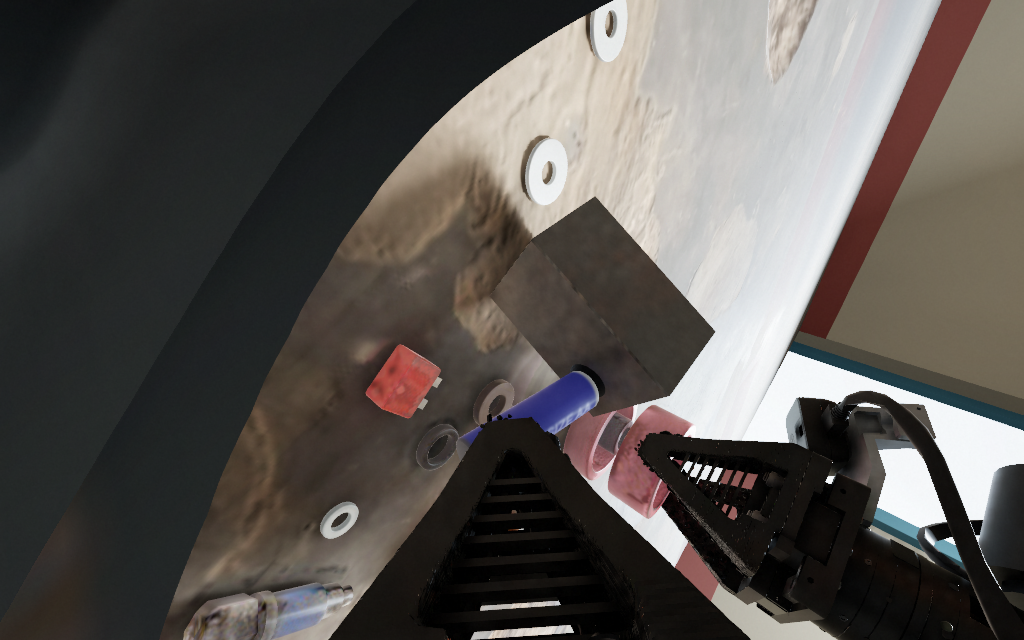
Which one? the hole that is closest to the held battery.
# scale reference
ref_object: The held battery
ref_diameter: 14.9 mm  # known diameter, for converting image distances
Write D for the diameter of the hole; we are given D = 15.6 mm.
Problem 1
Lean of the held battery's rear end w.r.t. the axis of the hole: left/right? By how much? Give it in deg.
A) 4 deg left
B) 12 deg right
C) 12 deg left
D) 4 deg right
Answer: C
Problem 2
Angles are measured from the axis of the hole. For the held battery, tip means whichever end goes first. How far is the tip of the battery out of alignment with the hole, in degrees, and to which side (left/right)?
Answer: 12 degrees, right
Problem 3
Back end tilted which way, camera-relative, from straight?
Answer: Toward the camera.
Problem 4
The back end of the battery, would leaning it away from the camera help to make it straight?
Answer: Yes
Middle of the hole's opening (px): (587, 380)
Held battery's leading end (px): (586, 387)
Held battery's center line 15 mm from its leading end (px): (558, 404)
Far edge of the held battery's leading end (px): (578, 394)
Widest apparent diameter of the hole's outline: 43 px
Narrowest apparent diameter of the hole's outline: 22 px
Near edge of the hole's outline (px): (595, 372)
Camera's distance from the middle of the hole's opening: 15.0 cm
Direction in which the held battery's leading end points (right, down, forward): [0.77, -0.33, 0.55]
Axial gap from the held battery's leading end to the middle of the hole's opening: 2.4 mm
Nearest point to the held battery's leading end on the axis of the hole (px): (583, 384)
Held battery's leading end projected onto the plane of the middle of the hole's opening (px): (590, 383)
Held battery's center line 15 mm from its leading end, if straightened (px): (562, 413)
